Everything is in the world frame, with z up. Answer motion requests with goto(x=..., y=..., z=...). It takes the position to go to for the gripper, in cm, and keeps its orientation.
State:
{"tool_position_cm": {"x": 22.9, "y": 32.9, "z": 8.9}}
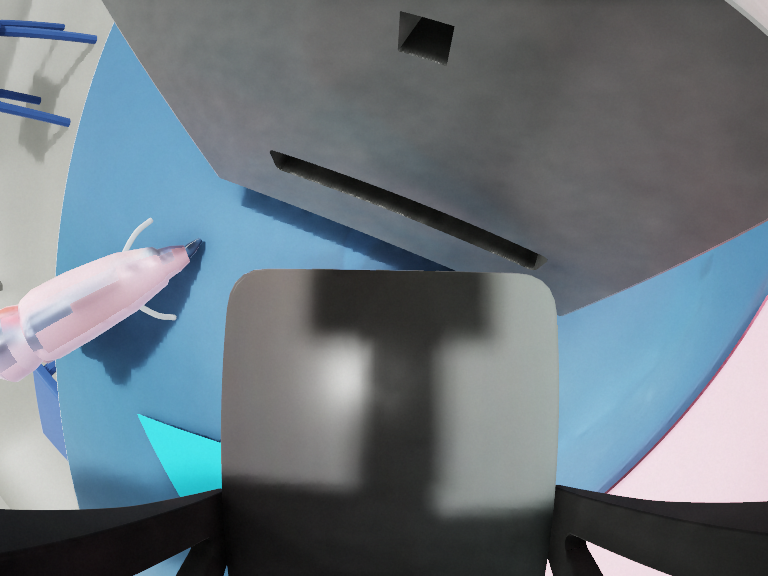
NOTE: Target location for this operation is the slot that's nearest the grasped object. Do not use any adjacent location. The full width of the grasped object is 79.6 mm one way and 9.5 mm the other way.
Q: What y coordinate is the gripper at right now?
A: 32.9 cm
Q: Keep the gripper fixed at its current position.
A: goto(x=22.9, y=32.9, z=8.9)
